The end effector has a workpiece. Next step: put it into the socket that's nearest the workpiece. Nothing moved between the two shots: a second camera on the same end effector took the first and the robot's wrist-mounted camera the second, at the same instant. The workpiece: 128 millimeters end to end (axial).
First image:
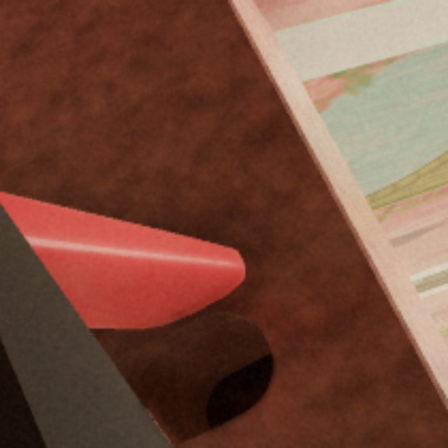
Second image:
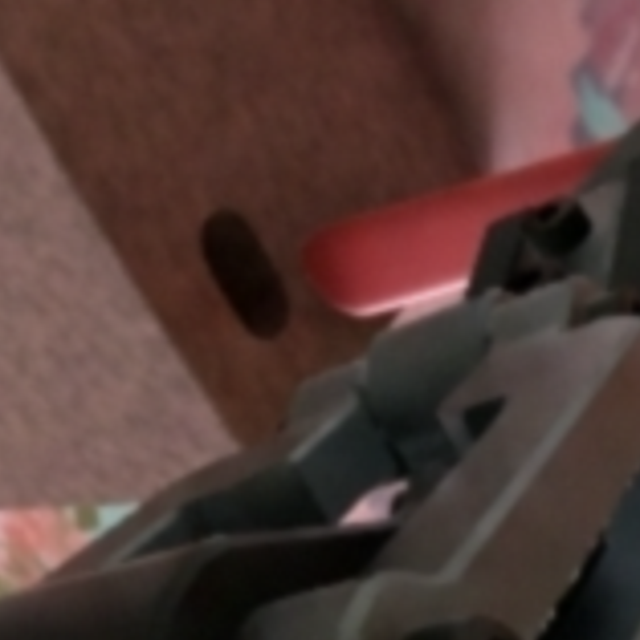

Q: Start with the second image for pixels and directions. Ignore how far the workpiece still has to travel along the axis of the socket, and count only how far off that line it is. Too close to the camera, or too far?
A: Too far.

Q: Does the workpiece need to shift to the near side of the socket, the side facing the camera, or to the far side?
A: near

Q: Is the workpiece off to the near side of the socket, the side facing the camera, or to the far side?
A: far

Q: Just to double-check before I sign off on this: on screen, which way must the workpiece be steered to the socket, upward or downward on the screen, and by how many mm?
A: Upward, 2.7 mm

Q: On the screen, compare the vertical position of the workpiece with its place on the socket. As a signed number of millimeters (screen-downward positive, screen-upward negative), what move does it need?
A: -2.7 mm

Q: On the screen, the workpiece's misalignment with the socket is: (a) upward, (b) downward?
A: (b) downward

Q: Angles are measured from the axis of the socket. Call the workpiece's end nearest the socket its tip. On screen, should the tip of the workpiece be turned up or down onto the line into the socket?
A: up

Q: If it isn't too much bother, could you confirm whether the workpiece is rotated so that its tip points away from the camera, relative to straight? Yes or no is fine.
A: Yes
